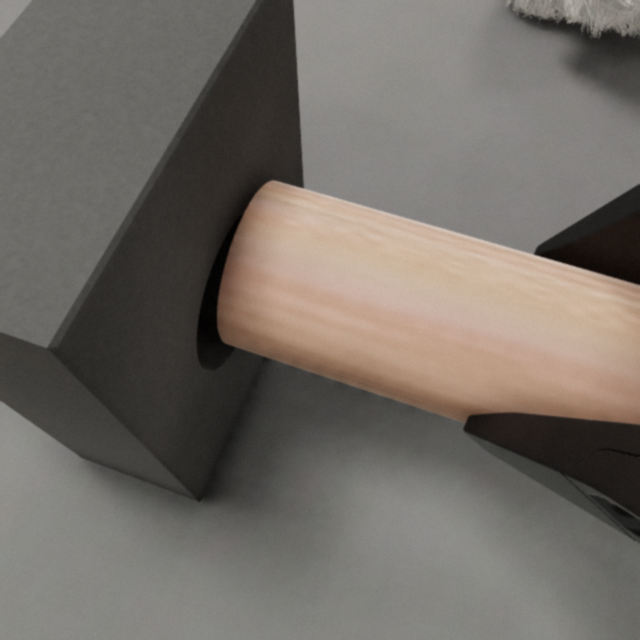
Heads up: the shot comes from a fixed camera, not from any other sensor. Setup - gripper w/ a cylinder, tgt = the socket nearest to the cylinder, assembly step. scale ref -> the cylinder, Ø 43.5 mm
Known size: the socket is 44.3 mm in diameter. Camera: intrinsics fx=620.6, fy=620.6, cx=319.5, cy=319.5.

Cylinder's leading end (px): (252, 263)
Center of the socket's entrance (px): (235, 289)
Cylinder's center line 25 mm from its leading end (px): (344, 291)
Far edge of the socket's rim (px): (258, 294)
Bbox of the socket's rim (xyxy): [197, 206, 268, 371]
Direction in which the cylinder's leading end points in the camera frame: [-0.94, -0.30, 0.15]
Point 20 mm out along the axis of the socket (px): (308, 312)
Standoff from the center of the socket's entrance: 2.4 mm
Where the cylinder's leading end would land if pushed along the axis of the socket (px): (243, 260)
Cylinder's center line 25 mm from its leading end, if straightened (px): (344, 291)

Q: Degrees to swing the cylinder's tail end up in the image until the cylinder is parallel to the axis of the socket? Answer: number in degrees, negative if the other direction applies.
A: 0
